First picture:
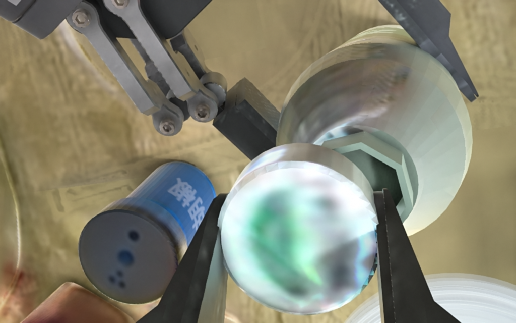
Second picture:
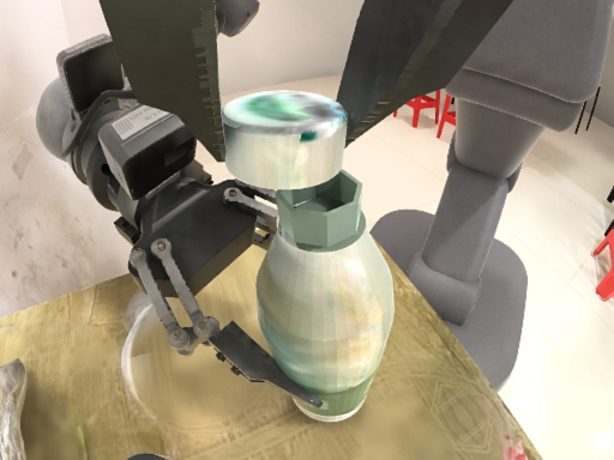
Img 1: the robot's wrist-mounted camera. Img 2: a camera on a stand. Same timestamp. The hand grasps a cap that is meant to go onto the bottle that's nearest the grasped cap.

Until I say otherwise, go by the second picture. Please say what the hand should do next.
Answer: Tilt the cap's rear end 5.7° to the left, pivoting on its leading end. Shift the cap 9 mm to the right and 2 mm away from the viewer. Then push it straight on.
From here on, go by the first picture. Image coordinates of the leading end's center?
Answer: (303, 214)
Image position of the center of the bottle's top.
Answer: (353, 198)
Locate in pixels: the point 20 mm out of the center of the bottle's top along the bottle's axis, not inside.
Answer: (343, 233)
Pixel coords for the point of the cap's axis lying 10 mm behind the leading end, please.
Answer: (299, 234)
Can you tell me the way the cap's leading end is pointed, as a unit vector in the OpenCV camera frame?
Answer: [0.13, -0.29, 0.95]
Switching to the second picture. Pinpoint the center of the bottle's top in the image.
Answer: (319, 188)
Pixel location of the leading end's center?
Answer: (283, 158)
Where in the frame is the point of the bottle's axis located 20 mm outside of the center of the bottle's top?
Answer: (316, 122)
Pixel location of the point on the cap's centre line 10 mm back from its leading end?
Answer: (283, 122)
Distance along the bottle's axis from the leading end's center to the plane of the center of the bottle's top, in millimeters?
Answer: 11 mm
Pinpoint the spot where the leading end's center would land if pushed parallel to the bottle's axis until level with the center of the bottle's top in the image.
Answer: (287, 193)
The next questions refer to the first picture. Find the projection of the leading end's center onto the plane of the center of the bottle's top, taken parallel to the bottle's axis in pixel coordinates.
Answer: (311, 196)
